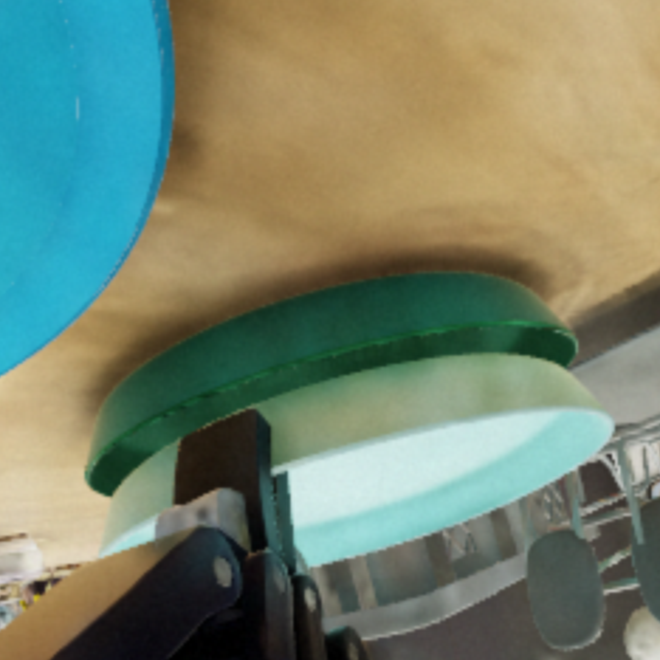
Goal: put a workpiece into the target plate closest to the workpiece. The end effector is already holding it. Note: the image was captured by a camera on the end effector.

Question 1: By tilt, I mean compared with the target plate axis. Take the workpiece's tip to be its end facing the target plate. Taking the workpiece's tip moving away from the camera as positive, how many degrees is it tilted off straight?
7°

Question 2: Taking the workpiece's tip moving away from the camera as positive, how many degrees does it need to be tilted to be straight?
-7°

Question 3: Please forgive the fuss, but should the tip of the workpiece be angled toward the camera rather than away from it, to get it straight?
Yes
